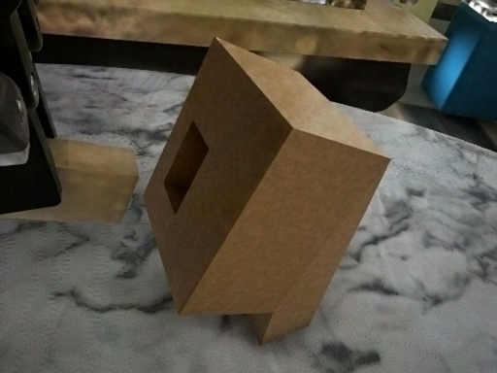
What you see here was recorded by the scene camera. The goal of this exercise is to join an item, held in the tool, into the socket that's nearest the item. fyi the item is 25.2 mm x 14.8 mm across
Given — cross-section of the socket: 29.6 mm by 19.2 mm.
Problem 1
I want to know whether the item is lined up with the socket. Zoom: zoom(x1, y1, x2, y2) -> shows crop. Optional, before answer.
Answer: zoom(30, 120, 240, 330)
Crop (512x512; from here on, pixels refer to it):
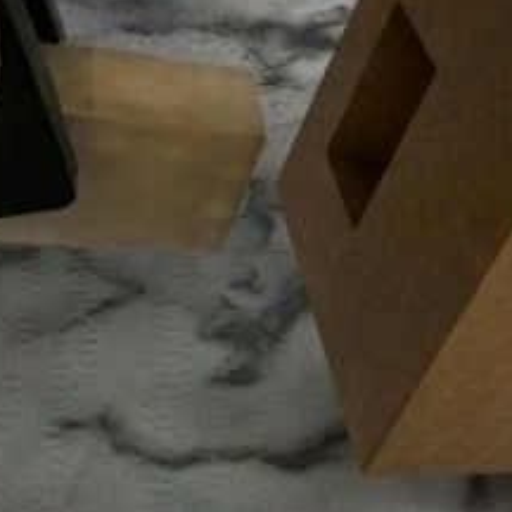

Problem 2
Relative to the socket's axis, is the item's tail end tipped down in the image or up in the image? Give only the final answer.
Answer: down

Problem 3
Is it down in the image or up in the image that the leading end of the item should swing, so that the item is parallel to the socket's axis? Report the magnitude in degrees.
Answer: down, 2.9°

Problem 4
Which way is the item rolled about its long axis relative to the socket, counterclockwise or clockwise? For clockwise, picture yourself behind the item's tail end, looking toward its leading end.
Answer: clockwise

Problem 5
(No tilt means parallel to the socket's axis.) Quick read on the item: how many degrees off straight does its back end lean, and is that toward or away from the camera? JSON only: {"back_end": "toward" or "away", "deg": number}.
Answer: {"back_end": "away", "deg": 3.8}

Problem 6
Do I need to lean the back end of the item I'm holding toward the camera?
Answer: Yes.

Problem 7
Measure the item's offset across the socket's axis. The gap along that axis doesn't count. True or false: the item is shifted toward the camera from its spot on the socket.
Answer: False

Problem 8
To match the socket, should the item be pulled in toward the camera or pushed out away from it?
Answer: Pulled in

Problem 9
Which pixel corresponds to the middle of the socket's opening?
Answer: (376,115)

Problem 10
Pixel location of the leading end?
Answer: (238,163)

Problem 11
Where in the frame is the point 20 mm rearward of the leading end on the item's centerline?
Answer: (94,148)

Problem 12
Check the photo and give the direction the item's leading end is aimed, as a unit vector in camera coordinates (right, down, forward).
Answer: [0.85, 0.11, 0.52]

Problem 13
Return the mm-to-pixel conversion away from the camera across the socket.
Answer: 2.9

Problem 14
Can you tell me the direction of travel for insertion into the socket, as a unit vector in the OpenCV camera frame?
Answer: [0.81, 0.15, 0.57]

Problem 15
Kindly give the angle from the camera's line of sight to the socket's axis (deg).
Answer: 64.6°

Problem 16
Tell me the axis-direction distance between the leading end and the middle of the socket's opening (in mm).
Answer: 15.0 mm

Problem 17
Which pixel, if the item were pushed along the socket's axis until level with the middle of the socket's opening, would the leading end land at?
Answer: (331,177)
